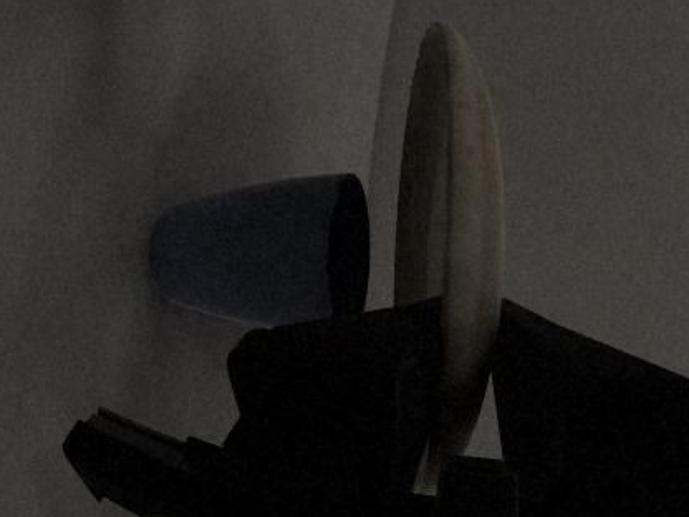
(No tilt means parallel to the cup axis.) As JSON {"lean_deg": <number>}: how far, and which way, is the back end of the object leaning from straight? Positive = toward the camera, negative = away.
{"lean_deg": -12}

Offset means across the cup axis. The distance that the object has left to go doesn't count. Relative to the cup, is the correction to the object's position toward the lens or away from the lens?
Away from the lens

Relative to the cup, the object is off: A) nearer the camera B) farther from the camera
A
